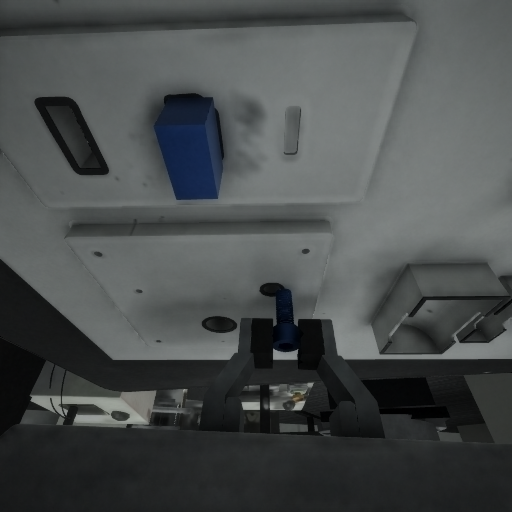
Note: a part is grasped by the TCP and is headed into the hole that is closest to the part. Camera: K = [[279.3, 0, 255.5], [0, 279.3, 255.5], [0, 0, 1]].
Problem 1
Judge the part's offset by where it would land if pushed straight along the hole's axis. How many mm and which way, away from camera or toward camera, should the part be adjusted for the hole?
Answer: 1.6 mm toward the camera.
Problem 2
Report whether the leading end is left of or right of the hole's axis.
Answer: Right
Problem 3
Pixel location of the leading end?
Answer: (283, 292)
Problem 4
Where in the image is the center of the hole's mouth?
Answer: (272, 289)
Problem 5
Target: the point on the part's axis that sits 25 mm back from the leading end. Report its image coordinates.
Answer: (285, 338)
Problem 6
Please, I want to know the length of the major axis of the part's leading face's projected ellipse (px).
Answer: 16 px
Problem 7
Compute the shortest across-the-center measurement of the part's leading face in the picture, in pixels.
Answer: 9 px
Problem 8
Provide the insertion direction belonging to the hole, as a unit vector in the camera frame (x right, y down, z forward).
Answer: [0.01, -0.76, 0.65]
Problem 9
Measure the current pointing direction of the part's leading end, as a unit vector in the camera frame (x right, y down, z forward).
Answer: [0.02, -0.74, 0.67]
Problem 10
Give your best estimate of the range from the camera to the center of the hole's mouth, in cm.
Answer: 14.3 cm
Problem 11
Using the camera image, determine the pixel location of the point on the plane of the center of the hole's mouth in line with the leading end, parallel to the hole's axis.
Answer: (283, 291)
